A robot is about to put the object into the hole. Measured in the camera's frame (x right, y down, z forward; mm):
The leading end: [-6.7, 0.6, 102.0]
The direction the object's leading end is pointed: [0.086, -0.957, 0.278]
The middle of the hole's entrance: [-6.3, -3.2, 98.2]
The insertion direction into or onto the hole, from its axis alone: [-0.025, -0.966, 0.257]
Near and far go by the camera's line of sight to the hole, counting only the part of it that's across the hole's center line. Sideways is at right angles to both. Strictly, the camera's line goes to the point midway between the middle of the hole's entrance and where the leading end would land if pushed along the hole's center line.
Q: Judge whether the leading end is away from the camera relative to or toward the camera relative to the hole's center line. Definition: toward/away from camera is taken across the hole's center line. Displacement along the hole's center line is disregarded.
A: Away
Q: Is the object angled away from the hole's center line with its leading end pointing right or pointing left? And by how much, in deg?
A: Right, 6 degrees
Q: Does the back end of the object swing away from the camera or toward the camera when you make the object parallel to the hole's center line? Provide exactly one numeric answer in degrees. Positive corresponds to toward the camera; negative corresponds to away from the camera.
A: -1
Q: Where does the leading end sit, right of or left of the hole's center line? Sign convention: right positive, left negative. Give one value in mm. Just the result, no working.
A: -0.1
